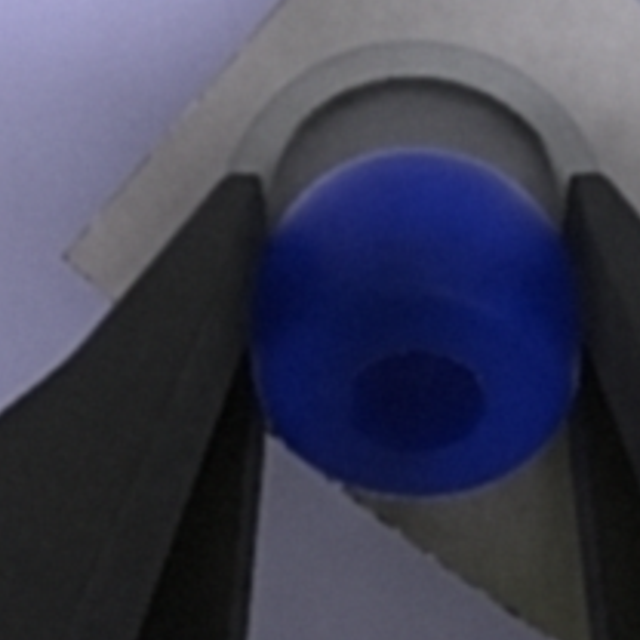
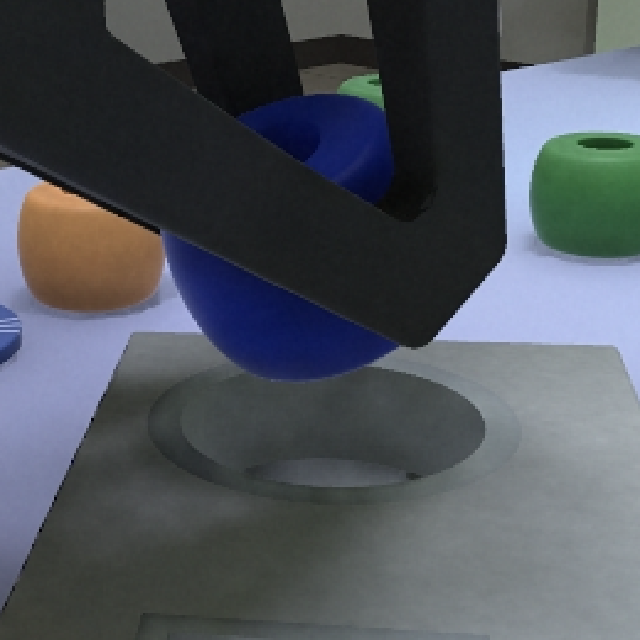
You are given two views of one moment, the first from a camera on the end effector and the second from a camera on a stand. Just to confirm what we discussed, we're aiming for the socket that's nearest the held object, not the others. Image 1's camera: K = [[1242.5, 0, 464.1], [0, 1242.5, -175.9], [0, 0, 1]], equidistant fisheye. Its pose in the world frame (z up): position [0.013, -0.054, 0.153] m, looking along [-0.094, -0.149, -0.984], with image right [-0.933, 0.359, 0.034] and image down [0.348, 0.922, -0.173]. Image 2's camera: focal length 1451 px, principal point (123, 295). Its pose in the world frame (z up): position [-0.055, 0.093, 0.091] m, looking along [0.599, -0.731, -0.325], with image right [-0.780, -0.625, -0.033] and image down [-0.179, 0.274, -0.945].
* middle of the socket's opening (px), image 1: (413, 236)
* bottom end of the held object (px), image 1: (415, 254)
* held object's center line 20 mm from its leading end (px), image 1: (416, 394)
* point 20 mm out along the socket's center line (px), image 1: (412, 271)
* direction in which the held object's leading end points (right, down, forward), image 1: [-0.04, -0.26, 0.97]
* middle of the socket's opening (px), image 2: (331, 419)
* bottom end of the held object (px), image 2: (335, 314)
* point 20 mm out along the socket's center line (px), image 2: (333, 246)
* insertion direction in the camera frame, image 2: [0.03, 0.95, 0.33]
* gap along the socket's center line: 12.4 mm
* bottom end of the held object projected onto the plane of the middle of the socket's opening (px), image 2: (333, 419)
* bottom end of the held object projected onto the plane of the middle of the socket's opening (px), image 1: (416, 234)
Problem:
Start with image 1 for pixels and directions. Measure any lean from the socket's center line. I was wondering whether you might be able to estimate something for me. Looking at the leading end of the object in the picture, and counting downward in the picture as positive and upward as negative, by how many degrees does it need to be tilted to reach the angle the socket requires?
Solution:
+25°
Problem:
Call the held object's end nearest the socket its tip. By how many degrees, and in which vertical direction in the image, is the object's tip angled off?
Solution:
25° up
